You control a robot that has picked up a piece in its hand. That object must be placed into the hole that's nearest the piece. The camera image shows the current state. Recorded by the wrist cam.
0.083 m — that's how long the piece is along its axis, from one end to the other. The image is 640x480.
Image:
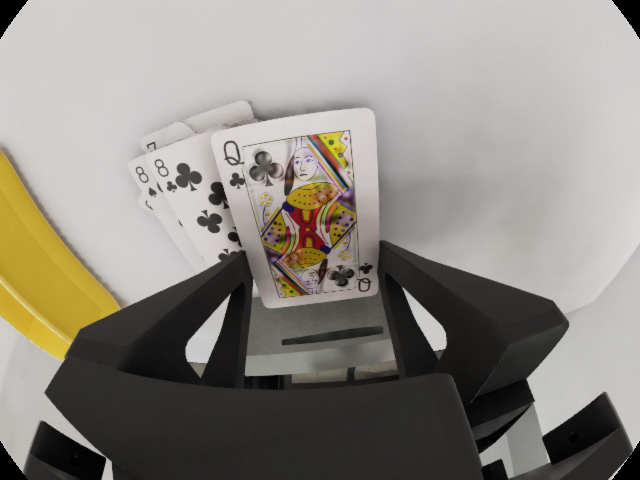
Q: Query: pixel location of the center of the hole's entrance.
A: [331, 336]
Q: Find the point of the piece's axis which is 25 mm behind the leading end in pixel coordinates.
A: [313, 262]
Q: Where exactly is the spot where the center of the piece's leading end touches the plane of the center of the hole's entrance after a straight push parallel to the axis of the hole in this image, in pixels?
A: [330, 332]
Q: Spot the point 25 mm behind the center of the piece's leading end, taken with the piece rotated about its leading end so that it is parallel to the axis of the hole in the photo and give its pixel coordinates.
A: [311, 269]
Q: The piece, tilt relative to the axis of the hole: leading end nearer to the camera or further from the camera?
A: Nearer
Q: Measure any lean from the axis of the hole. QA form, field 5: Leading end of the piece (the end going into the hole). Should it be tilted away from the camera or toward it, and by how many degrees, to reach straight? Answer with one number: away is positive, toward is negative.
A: 8.7°
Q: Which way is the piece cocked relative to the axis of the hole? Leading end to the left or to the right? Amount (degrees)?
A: 4.1° left
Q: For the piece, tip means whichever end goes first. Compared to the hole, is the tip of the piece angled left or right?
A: Left.
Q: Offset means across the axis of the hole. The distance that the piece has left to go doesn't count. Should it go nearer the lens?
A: Yes
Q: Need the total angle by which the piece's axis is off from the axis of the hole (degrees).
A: 9.6
